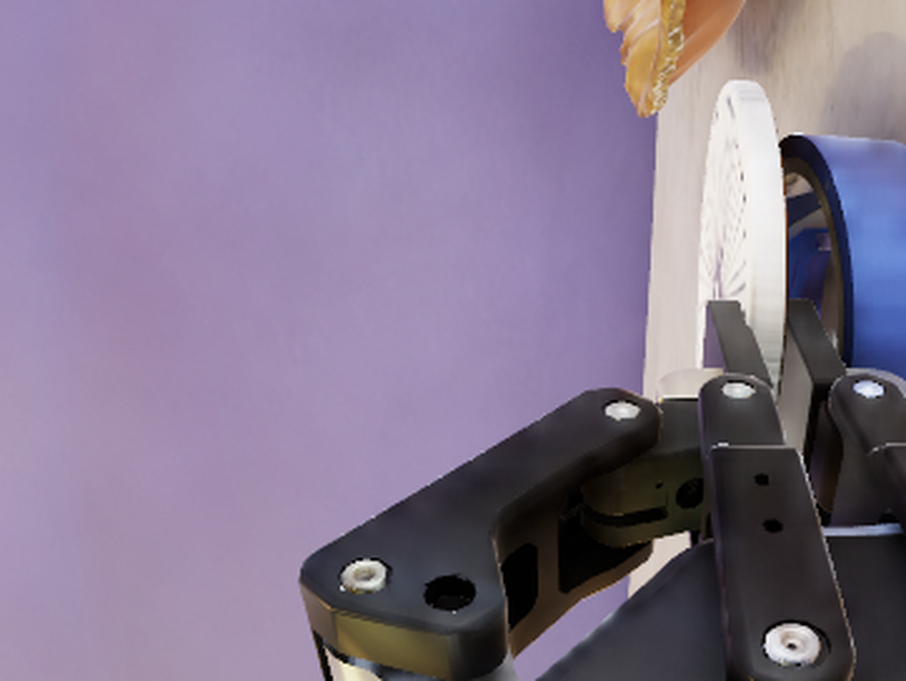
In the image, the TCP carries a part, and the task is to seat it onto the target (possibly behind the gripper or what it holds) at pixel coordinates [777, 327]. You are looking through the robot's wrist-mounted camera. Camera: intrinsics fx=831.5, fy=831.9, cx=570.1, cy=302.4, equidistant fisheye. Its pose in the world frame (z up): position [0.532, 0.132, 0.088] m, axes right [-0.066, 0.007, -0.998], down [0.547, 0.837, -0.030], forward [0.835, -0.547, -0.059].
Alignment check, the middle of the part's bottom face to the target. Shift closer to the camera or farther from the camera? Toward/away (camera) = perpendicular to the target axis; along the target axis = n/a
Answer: closer
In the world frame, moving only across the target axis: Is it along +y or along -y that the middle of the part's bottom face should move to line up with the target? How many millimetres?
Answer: +y, 8.9 mm
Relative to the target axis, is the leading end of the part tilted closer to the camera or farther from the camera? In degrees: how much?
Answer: closer, 7°
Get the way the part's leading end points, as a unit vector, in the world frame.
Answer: [-0.10, 0.07, -0.99]
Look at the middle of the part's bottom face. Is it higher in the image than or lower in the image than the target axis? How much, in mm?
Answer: higher, 8.1 mm
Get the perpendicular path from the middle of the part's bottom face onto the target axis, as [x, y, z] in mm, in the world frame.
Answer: [1.2, 8.9, 0.0]
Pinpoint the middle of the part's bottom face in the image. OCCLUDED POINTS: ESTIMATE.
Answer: [748, 293]
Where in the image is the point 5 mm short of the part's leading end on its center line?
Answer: [728, 293]
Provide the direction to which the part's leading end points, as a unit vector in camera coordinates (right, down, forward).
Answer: [1.00, 0.03, -0.06]
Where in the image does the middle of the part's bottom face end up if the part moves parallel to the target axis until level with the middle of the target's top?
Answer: [773, 294]
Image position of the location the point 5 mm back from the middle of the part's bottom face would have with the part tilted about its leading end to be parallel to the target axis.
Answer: [729, 293]
